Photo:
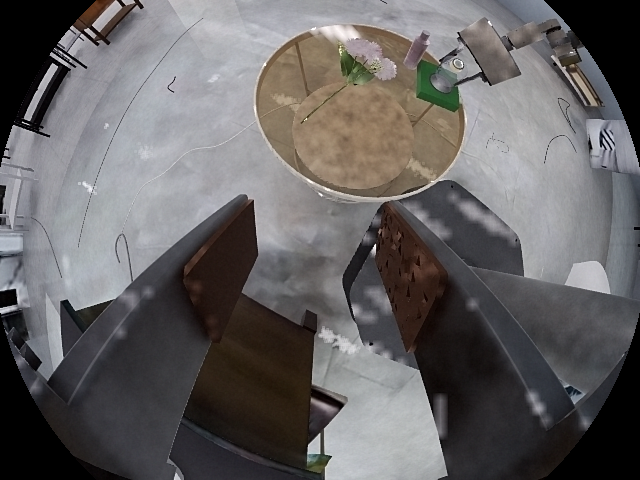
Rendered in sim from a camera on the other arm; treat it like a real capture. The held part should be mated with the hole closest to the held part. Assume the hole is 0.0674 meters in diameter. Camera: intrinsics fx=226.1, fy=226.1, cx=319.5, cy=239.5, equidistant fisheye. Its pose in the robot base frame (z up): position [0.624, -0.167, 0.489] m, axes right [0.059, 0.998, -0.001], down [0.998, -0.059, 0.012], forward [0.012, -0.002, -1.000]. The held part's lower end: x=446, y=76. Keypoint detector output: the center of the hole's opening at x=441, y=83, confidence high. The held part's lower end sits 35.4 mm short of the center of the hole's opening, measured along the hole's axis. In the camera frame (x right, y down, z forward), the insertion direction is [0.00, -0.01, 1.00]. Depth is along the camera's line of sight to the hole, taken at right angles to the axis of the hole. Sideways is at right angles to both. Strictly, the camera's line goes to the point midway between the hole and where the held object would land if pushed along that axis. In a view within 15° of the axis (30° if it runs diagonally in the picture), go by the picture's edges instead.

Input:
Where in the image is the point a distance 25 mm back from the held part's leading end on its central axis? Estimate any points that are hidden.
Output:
x=449, y=73

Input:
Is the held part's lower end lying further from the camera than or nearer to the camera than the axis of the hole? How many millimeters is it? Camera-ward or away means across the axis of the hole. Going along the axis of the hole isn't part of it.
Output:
Unclear from this view: somewhere between 16.0 mm nearer and 5.0 mm further. I'd look again from closer, or from another side.

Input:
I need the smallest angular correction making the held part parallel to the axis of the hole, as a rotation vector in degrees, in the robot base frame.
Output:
[-13, -18, 0]

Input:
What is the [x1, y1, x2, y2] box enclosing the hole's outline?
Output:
[430, 74, 451, 92]

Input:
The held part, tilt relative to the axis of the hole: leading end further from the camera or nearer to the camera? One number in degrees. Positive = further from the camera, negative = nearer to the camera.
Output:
+22

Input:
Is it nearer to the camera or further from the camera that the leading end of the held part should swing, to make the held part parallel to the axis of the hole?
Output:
nearer

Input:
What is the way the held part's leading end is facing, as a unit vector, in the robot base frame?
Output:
[-0.31, 0.22, -0.92]

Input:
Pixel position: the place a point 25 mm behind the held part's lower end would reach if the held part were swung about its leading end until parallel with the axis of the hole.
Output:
x=450, y=71

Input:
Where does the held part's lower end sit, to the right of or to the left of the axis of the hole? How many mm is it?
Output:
Hard to tell from this view: probably between 5.0 mm left and 7.0 mm right. I'd look again from closer, or from another side.

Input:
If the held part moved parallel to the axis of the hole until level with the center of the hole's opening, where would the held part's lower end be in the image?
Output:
x=441, y=83

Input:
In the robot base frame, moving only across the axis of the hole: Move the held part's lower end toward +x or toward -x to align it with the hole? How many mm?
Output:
Hard to tell from this view: somewhere between 11.0 mm -x and 4.0 mm +x. A closer look or another angle would help.

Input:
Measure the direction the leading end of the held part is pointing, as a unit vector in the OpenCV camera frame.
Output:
[0.20, -0.34, 0.92]
